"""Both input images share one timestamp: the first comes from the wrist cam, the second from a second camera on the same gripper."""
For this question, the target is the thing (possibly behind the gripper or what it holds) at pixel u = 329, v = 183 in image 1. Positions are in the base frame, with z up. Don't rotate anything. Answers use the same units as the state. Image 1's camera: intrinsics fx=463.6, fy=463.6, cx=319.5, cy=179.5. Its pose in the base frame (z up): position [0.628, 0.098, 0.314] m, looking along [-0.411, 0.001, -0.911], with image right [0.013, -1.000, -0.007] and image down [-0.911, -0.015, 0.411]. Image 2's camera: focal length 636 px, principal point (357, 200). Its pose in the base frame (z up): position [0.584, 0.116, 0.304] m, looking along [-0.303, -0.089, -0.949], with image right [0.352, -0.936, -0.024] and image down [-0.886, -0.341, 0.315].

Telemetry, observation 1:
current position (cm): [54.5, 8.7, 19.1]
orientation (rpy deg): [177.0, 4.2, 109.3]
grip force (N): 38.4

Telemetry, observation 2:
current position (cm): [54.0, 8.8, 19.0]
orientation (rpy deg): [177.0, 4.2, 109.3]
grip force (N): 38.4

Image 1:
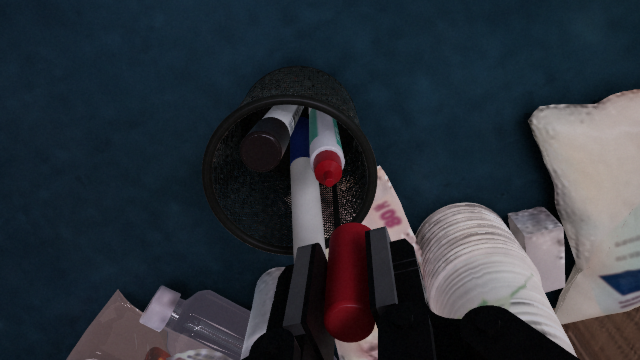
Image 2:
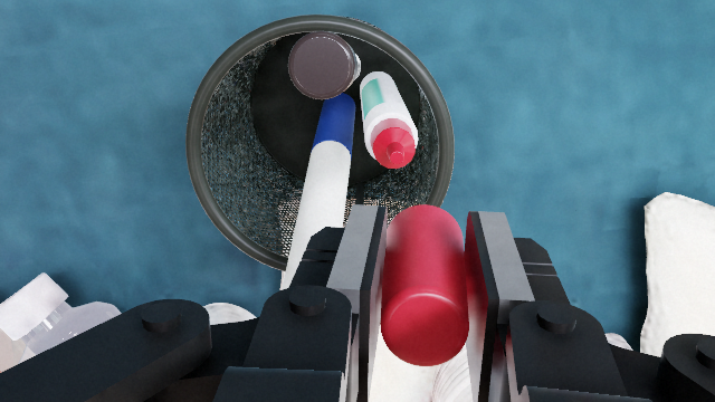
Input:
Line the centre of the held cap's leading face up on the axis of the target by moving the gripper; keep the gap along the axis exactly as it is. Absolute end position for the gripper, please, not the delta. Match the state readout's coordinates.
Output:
[54.8, 9.6, 19.0]
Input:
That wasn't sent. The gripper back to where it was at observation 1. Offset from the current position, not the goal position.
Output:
[0.5, -0.1, 0.1]
